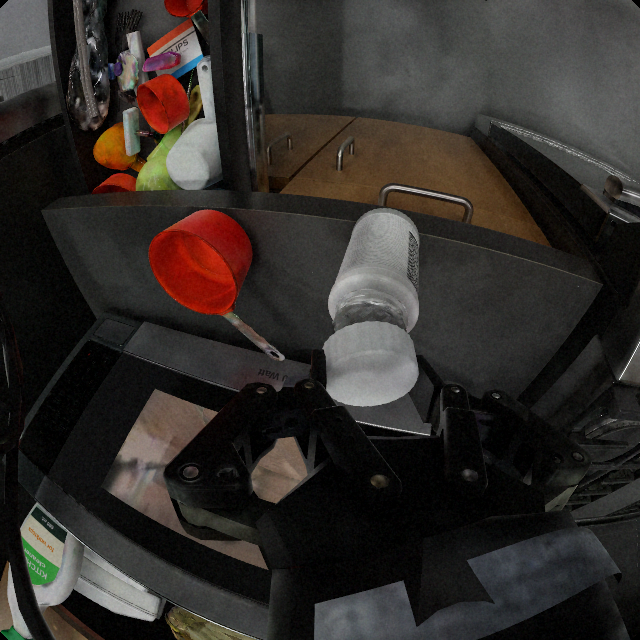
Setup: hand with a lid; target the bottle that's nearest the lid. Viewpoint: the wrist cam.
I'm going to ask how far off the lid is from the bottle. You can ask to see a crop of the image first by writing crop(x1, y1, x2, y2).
crop(270, 280, 420, 430)
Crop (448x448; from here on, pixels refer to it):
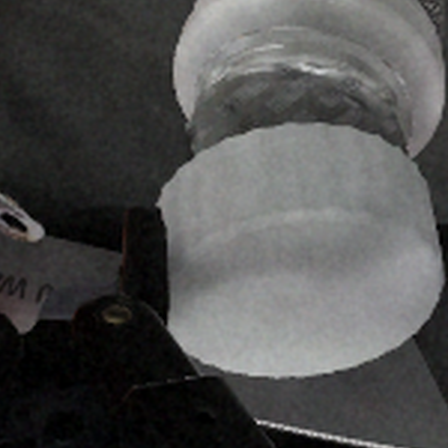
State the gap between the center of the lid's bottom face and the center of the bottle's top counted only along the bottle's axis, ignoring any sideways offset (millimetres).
8 mm
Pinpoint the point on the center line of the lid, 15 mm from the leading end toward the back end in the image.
(299, 287)
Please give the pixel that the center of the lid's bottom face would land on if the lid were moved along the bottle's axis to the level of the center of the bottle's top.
(298, 189)
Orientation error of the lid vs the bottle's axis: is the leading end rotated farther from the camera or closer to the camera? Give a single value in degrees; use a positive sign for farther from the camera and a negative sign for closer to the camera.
2
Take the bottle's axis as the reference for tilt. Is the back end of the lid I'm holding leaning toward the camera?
Yes.
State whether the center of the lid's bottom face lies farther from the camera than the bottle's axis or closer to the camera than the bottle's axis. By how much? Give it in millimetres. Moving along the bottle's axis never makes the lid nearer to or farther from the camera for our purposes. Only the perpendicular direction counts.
Farther, 11 mm
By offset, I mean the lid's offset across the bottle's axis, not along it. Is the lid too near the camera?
No
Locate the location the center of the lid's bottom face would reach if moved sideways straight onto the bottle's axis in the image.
(289, 181)
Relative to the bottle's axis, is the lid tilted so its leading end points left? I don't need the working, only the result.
Yes
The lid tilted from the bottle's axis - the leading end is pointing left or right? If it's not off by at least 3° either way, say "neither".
Left
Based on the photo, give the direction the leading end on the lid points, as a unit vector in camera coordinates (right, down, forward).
[0.01, -0.70, 0.72]
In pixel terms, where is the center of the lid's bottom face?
(292, 221)
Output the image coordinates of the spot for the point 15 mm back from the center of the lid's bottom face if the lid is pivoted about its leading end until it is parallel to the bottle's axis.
(278, 287)
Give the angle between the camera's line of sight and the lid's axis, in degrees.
51°
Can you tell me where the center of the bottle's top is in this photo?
(295, 148)
